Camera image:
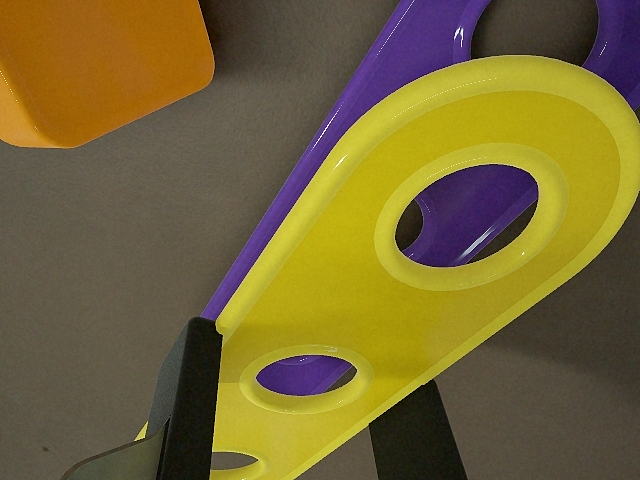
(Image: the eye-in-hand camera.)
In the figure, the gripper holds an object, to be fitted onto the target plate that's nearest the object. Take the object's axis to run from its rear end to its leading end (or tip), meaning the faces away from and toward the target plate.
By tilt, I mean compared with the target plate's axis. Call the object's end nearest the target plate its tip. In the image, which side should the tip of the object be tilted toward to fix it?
Right
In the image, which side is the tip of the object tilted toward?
Left
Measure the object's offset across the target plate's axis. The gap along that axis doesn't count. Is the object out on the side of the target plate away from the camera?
No
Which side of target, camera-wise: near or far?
Near.
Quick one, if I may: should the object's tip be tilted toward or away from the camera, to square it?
Away
